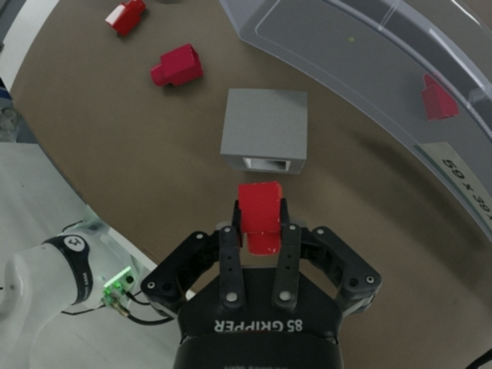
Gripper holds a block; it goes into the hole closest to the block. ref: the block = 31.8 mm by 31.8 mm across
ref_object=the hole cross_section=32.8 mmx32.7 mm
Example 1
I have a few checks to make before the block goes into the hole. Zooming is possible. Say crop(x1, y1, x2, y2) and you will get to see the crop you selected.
crop(200, 130, 340, 270)
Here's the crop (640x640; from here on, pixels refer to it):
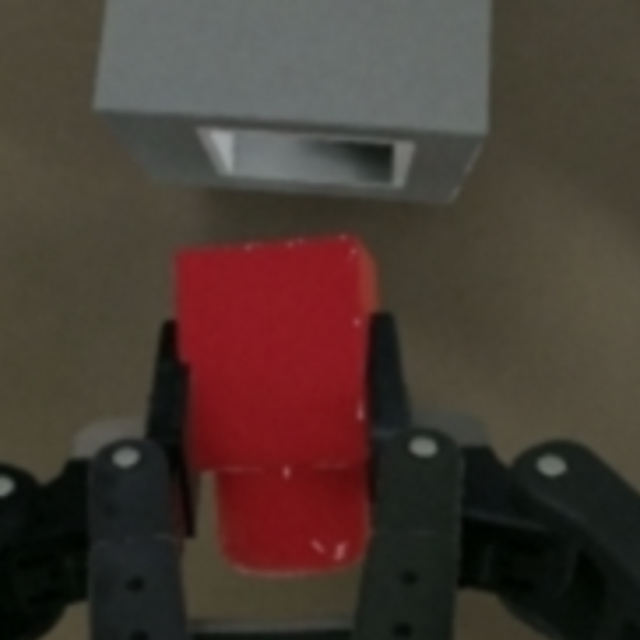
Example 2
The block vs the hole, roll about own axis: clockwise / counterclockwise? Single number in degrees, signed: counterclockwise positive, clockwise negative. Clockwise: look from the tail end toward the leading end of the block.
8
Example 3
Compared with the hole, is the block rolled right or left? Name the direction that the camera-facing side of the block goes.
left
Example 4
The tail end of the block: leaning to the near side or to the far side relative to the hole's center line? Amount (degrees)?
near side, 2°
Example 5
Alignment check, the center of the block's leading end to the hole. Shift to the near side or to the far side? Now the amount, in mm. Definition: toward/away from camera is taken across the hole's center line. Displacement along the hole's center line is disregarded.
Unclear from this view: somewhere between 9.0 mm to the near side and 4.0 mm to the far side. I'd look again from closer, or from another side.
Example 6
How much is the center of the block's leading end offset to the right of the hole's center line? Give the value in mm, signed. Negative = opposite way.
-3.6
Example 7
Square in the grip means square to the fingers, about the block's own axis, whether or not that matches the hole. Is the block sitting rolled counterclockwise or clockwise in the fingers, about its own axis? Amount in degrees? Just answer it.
counterclockwise, 9°
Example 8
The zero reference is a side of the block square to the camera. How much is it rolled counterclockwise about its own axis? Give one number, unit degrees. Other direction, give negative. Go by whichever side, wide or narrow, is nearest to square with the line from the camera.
11
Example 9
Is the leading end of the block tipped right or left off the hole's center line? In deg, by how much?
left, 8°
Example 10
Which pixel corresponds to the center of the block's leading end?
[280, 257]
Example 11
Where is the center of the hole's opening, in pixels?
[308, 159]
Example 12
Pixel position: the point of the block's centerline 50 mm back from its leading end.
[293, 531]
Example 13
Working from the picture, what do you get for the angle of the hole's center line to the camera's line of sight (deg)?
77°
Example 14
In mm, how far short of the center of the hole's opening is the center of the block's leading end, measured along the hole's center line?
18.1 mm
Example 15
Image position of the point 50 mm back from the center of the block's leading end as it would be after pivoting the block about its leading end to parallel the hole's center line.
[255, 529]
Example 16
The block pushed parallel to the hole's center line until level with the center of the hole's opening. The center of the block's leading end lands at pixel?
[288, 160]
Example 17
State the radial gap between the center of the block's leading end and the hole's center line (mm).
4.1 mm
